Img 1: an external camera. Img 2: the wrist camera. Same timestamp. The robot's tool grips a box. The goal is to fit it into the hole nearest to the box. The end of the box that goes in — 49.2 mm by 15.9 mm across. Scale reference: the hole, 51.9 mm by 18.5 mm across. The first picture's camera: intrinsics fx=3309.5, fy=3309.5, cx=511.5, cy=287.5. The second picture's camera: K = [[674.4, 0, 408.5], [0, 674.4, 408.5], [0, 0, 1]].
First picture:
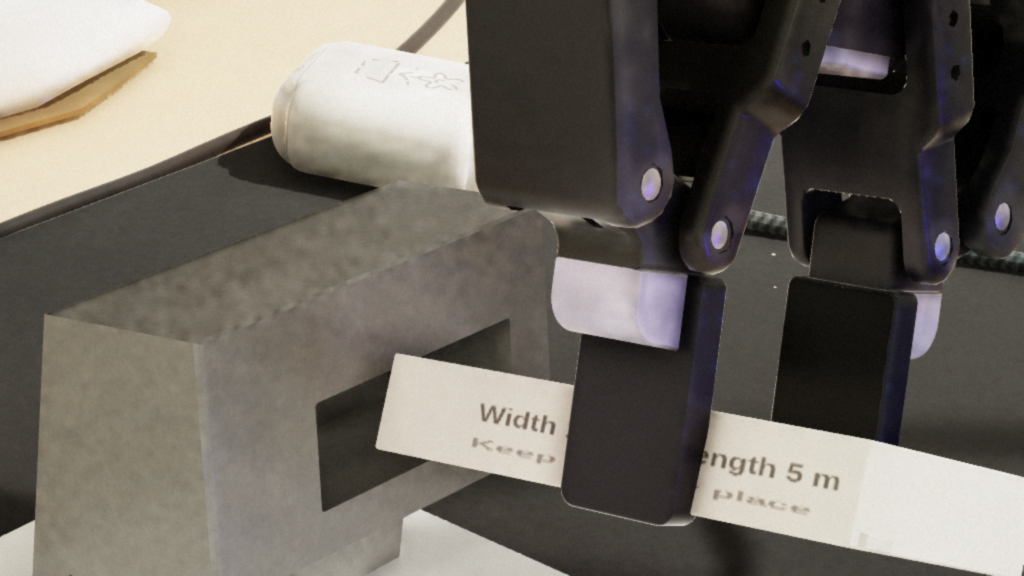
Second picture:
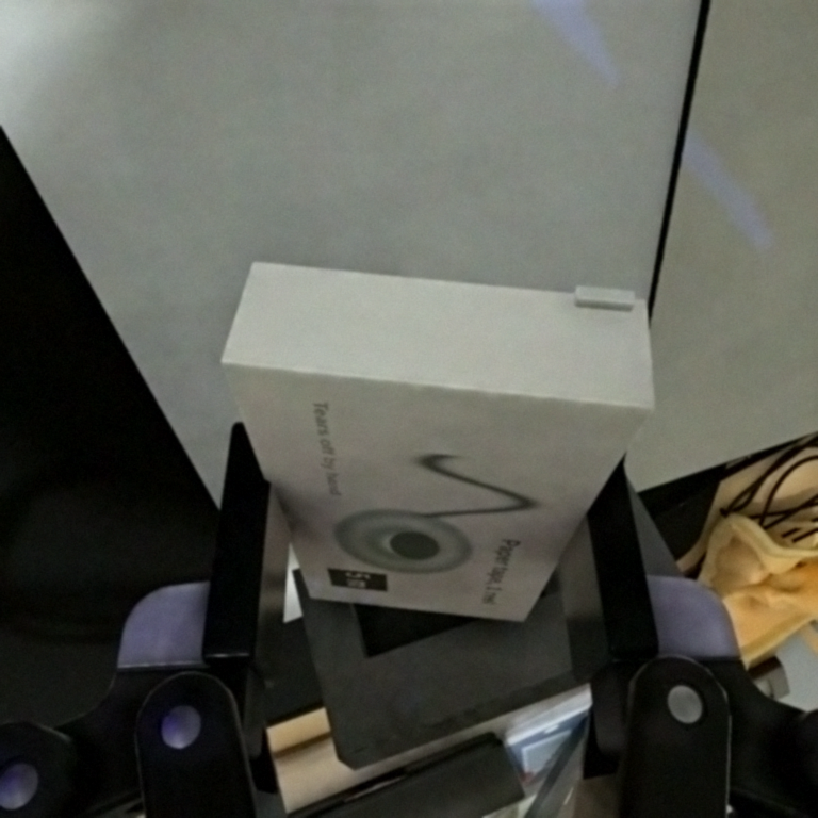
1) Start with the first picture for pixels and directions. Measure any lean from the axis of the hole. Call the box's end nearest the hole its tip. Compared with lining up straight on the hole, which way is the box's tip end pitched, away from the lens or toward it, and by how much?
Away from the lens, 4°

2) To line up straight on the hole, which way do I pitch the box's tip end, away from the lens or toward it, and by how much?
Toward the lens, 4°

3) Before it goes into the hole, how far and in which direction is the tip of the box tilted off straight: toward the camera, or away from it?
4° away from the camera

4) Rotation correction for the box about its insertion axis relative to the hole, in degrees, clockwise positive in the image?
-24

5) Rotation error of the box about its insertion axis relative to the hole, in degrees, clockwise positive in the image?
+24

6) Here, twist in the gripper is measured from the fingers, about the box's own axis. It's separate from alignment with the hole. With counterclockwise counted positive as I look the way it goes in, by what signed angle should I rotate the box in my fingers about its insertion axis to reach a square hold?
7°

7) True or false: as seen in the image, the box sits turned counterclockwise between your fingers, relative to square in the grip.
False

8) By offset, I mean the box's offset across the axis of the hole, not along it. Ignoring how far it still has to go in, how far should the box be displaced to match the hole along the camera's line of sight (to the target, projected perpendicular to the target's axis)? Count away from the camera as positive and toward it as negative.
-8.7 mm

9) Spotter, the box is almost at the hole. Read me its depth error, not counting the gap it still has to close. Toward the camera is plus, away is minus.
-8.7 mm

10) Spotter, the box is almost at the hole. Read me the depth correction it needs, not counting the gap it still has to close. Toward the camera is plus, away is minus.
+8.7 mm
